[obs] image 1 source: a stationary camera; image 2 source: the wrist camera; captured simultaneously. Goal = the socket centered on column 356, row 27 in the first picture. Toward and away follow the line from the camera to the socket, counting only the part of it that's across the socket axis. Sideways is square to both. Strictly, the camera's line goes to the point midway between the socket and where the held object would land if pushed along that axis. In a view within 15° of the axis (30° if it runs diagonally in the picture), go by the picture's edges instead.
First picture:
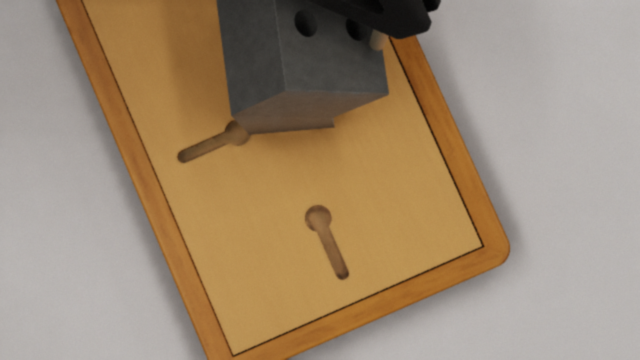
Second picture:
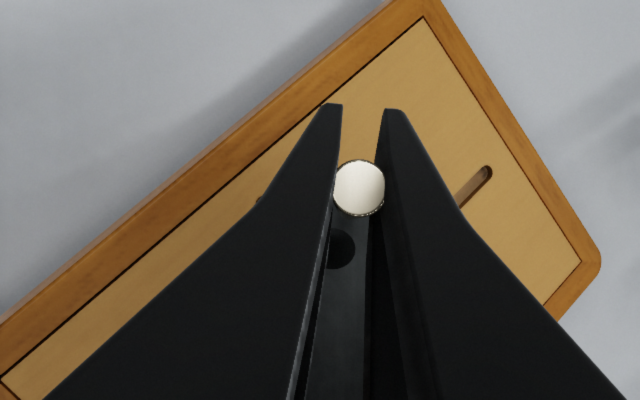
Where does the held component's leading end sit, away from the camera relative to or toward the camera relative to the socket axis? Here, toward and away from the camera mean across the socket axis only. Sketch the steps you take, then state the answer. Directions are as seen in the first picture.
The first picture: leading end at (376, 44), socket at (356, 27)
The second picture: leading end at (349, 206), socket at (331, 248)
Let g be the gap along the axis, d the offset away from the first picture's camera, and s the offset downward in the first picture
s ≈ 7.9 mm
In the first picture it looks 3.6 mm out along the axis: 0.69 g + 0.72 d - 0.01 s = 3.6
In the second picture it looks 3.1 mm across the axis (right is positive): -0.82 d + 0.57 s = 3.1
Solving: g = 3.5 mm, d = 1.7 mm
=> Away

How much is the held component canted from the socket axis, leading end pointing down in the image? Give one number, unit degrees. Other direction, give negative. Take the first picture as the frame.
24

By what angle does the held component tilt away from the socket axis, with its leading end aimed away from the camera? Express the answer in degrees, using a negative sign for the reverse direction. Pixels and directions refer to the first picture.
18
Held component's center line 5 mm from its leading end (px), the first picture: (379, 36)
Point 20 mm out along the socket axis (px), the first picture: (395, 8)
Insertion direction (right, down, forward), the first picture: [-0.60, 0.21, 0.77]
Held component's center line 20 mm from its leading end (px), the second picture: (353, 199)
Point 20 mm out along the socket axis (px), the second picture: (334, 189)
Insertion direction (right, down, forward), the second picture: [0.00, 0.55, 0.83]
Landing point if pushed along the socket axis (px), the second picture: (348, 216)
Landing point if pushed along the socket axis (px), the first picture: (369, 47)

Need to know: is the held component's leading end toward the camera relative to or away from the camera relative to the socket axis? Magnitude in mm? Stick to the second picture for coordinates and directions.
7.5 mm away

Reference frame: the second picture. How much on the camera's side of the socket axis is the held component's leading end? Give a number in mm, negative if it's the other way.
-7.5
